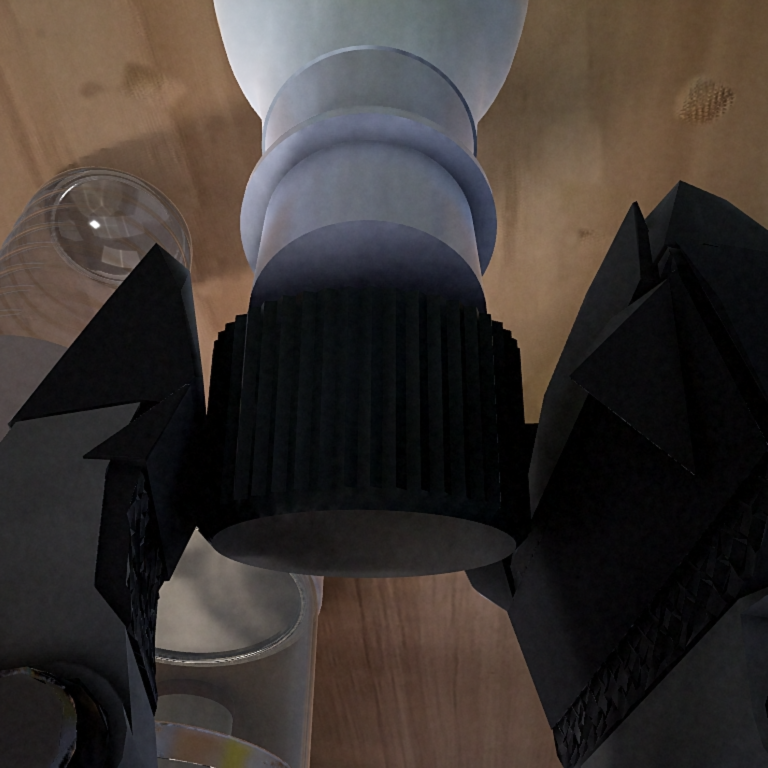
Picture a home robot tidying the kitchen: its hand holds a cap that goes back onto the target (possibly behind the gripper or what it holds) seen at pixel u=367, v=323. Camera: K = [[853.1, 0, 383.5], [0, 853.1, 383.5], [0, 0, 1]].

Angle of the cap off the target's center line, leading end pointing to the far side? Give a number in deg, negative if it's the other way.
-25
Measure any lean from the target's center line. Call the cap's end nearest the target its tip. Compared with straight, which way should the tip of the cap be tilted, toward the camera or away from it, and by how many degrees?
Away from the camera, 25°
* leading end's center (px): (367, 362)
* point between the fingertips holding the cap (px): (363, 311)
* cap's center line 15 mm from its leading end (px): (365, 503)
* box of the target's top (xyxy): [250, 221, 486, 408]
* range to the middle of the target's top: 9.4 cm
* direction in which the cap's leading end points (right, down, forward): [0.00, -0.92, 0.40]
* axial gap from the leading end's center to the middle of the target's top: 0.66 cm
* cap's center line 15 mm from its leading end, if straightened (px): (365, 469)
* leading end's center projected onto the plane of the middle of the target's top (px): (367, 322)
